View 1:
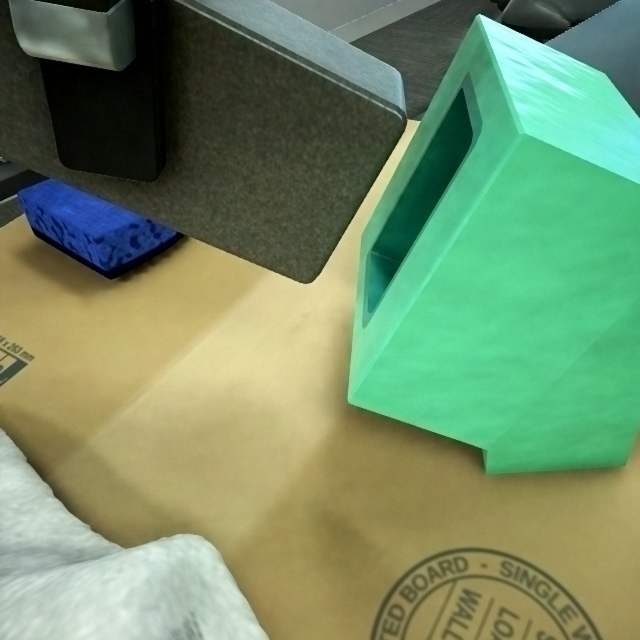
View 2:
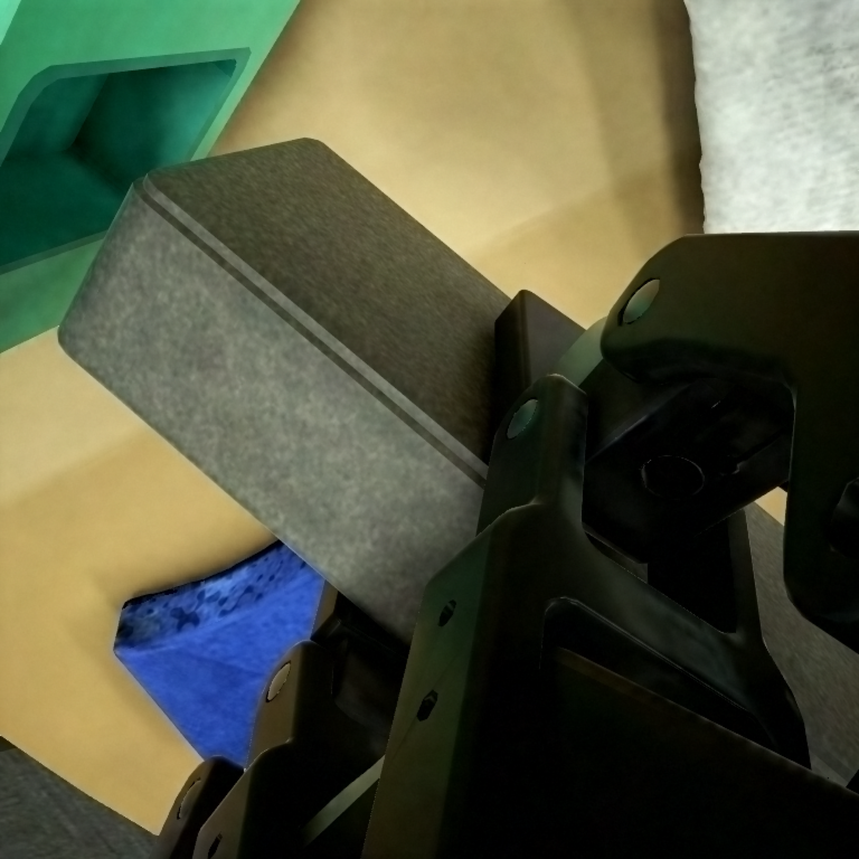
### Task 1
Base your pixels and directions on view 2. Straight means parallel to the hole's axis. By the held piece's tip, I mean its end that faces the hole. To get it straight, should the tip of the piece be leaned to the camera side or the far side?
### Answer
Lean it 4° to the camera side.
